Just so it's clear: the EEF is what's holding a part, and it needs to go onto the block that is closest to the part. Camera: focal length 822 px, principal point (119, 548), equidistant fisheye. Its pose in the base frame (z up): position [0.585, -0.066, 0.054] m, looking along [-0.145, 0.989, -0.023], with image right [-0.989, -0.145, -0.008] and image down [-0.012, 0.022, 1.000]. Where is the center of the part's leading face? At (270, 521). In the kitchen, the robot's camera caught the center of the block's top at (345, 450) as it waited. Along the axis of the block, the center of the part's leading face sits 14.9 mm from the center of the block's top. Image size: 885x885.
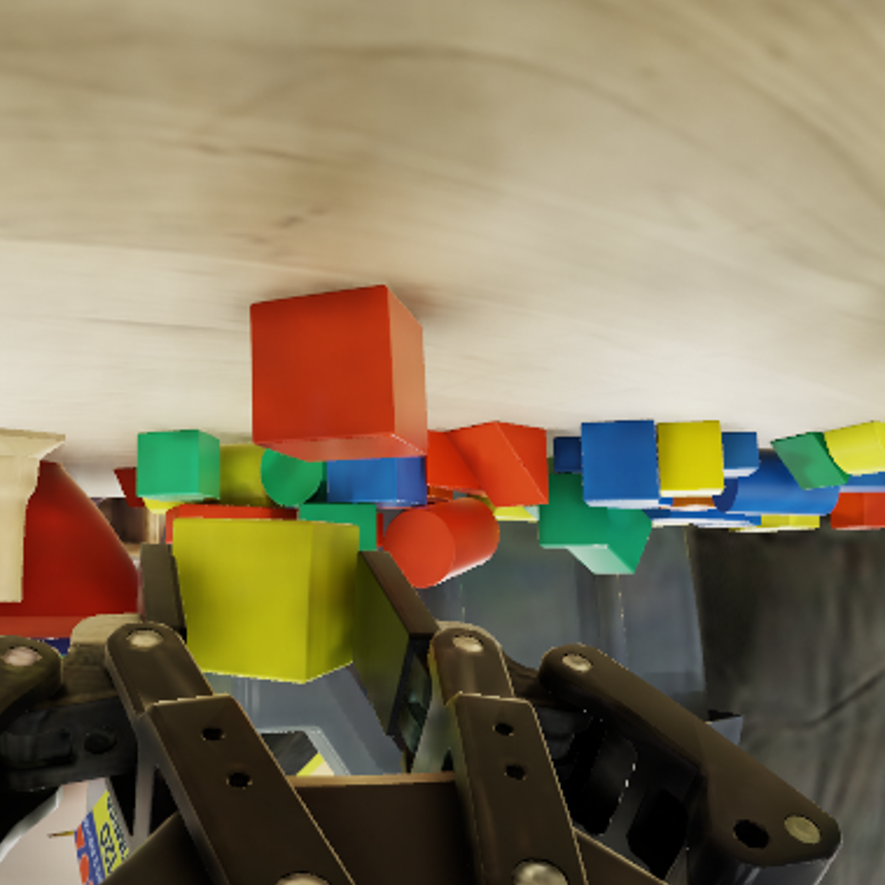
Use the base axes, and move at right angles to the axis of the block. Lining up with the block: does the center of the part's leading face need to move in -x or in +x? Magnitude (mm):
-x, 16.0 mm
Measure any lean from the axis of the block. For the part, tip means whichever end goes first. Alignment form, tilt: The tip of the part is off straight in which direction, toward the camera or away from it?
The tip is off straight by 2° toward the camera.
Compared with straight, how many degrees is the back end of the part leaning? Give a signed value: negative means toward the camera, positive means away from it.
+2°
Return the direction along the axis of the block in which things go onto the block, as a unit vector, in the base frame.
[0.00, 0.00, -1.00]
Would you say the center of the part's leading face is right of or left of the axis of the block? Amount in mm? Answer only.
left, 15.3 mm
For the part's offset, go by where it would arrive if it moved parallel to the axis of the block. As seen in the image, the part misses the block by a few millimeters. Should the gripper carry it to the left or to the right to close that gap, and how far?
To the right, 15.3 mm
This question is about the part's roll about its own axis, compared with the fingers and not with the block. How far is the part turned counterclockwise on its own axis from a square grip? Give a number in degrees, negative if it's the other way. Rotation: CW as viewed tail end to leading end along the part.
34
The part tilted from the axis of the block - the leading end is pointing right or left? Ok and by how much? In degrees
right, 2°
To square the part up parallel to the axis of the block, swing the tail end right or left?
right
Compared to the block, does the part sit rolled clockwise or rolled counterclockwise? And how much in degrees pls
clockwise, 1°
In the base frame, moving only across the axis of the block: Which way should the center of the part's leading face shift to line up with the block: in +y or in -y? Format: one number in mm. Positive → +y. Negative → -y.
-1.3
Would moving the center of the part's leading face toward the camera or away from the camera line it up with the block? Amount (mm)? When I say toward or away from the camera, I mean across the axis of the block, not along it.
Unclear from this view: somewhere between 2.0 mm away and 16.0 mm away. I'd look again from closer, or from another side.
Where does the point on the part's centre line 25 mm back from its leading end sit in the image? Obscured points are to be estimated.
(265, 645)
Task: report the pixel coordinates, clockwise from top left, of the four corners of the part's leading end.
(171, 517), (312, 520), (360, 525), (238, 521)
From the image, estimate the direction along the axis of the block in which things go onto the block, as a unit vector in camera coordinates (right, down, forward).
[0.01, -1.00, 0.02]
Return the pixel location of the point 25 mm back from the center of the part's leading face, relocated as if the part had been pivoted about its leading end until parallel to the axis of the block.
(269, 646)
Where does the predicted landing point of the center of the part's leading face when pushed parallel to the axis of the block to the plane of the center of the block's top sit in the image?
(270, 447)
